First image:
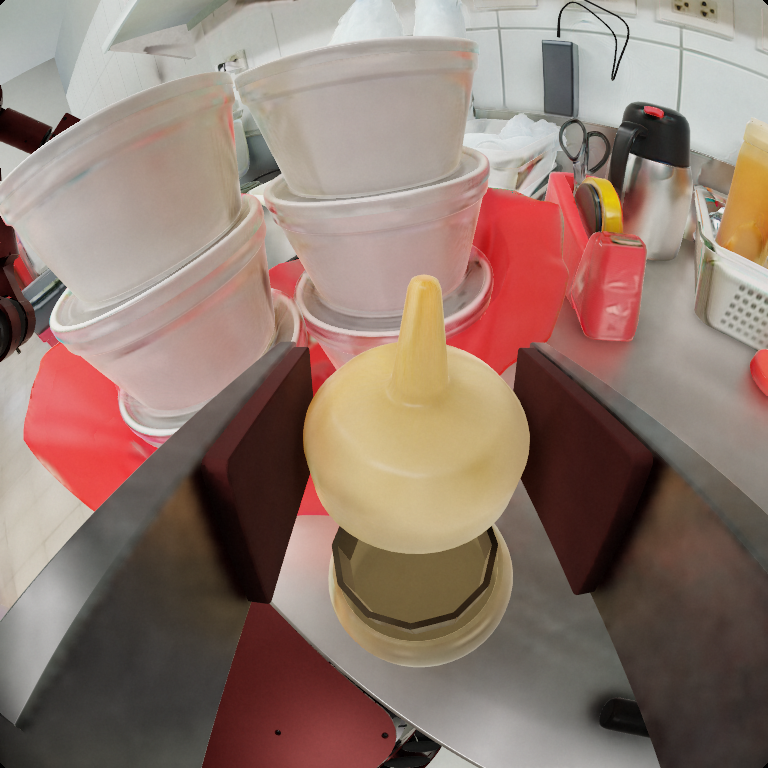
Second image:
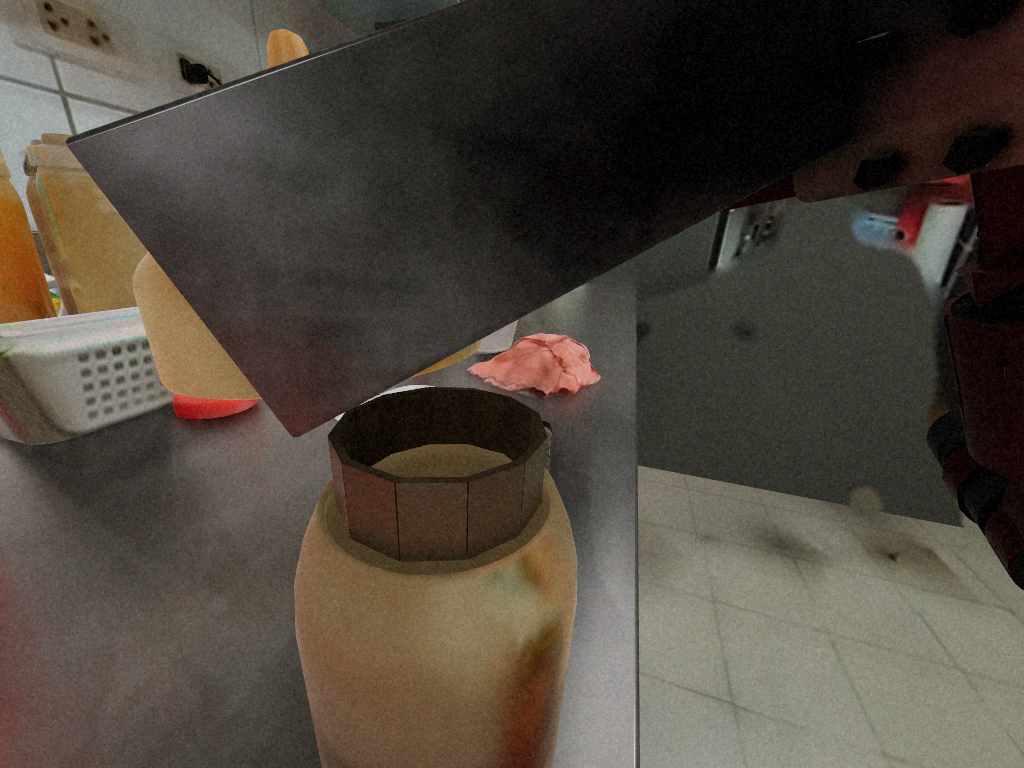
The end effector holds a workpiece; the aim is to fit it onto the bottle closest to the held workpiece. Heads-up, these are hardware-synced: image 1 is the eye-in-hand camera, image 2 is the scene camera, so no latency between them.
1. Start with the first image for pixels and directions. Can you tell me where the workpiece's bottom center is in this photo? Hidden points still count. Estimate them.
(414, 460)
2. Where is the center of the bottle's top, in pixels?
(413, 546)
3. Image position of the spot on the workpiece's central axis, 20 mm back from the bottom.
(419, 392)
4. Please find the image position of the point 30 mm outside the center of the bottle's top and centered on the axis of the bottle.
(398, 486)
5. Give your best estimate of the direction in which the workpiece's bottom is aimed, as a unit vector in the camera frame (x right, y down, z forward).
[0.02, 0.73, 0.68]
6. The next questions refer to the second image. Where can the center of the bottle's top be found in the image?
(442, 423)
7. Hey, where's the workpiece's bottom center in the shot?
(344, 358)
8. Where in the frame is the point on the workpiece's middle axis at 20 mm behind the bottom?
(318, 217)
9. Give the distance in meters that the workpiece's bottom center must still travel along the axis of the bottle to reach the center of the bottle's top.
0.0123 m
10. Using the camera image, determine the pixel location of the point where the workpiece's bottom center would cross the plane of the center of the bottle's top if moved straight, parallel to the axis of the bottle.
(351, 430)
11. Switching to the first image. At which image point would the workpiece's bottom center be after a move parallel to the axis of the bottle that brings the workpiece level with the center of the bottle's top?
(418, 487)
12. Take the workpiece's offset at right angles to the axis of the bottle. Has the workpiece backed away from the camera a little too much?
Yes
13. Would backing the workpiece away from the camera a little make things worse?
Yes
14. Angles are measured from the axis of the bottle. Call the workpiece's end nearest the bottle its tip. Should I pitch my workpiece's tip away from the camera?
Yes.
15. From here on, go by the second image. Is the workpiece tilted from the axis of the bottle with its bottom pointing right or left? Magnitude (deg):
5° right
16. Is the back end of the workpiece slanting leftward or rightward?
It slants leftward.
